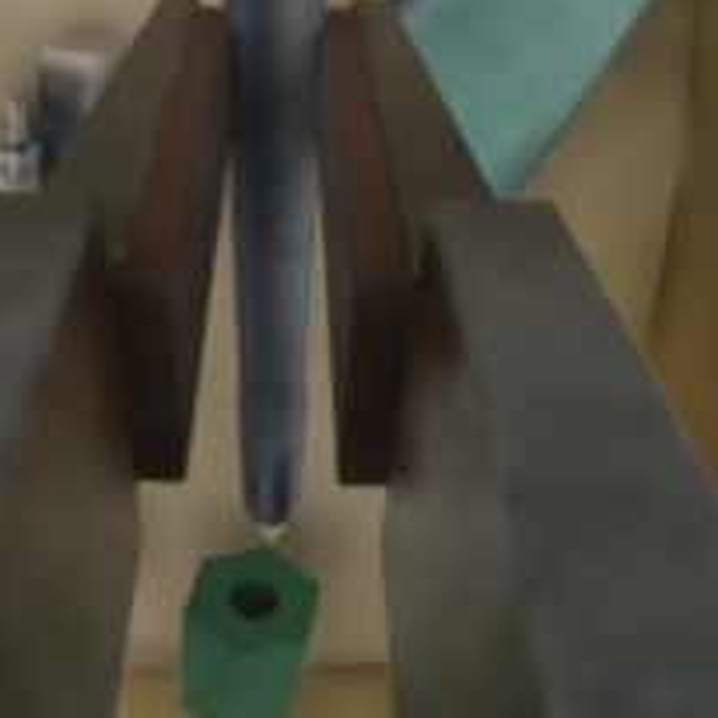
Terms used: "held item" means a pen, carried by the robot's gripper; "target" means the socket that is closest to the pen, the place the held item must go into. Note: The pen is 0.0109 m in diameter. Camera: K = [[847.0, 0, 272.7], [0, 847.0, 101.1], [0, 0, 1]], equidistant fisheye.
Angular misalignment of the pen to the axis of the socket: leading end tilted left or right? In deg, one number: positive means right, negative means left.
3
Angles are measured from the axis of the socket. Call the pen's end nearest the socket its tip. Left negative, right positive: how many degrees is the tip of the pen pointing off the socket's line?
3°
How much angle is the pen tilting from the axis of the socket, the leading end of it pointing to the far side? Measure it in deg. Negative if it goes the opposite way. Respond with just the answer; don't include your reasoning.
15
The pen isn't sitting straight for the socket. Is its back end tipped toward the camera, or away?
Toward
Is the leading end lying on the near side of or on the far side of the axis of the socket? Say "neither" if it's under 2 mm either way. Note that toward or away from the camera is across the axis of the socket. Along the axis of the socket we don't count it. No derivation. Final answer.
near side
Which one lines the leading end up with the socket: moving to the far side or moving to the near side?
far side
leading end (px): [271, 540]
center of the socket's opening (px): [253, 599]
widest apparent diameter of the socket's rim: 50 px
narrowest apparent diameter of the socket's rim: 39 px
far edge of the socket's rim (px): [256, 579]
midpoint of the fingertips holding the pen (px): [274, 75]
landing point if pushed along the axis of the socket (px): [260, 611]
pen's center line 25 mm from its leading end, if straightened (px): [282, 464]
